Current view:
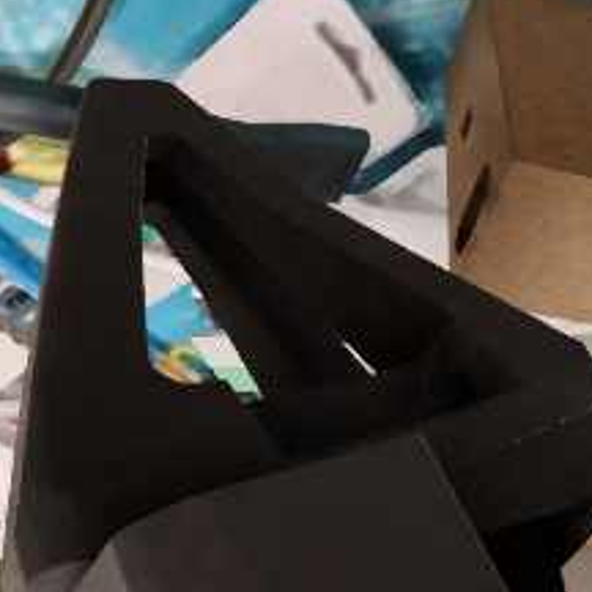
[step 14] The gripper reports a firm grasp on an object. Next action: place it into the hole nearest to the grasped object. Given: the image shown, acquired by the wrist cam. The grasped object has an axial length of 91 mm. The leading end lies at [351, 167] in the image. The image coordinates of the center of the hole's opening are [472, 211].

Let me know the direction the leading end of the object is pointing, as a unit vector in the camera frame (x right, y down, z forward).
[0.87, 0.15, 0.47]
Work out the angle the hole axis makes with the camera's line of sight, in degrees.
76
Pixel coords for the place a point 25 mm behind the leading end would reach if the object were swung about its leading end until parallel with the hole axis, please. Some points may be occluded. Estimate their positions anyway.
[218, 137]
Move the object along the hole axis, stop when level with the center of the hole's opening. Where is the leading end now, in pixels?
[478, 195]
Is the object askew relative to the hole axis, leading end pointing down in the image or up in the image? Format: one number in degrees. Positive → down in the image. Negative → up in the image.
-3
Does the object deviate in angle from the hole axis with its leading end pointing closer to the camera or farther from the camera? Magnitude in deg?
24 degrees farther
